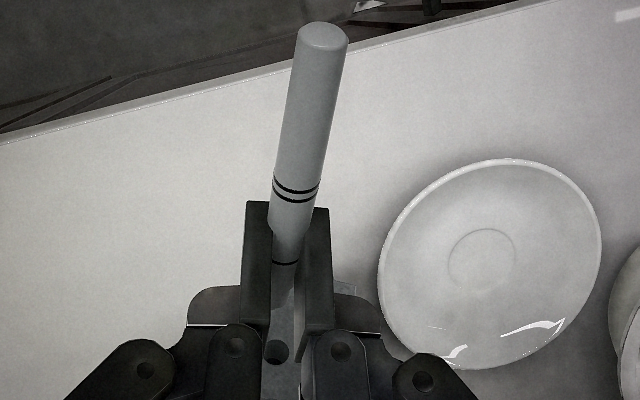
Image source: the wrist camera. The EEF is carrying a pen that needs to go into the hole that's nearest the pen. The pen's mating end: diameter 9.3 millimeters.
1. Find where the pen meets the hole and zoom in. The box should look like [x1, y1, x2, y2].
[160, 210, 340, 390]
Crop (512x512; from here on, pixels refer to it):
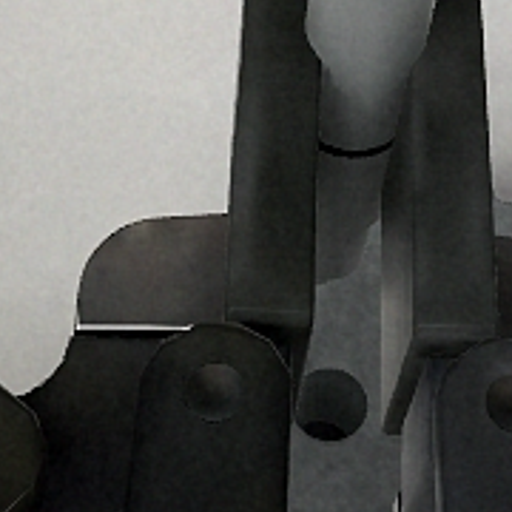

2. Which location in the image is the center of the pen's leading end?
x=318, y=279

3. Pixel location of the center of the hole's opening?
x=329, y=404

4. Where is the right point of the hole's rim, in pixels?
x=367, y=411

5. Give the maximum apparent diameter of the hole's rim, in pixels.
78

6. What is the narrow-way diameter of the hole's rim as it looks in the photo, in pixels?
72

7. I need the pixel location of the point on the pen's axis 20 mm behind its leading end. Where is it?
x=335, y=181

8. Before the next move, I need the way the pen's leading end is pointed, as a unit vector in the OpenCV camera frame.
[-0.15, 0.67, 0.73]

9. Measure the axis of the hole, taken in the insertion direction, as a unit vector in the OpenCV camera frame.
[-0.16, 0.64, 0.75]

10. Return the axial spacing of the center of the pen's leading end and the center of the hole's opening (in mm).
33.3

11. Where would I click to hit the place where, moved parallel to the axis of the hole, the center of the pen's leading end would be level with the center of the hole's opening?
x=296, y=401

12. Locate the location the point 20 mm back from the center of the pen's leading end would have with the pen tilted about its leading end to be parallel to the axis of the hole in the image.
x=334, y=187

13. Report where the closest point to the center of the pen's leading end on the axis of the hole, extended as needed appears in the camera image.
x=355, y=282

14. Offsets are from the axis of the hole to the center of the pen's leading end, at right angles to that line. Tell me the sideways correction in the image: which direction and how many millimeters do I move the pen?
Right, 4.3 mm

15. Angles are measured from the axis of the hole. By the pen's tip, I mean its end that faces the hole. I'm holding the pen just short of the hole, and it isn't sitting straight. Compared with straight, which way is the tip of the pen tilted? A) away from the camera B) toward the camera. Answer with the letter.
B
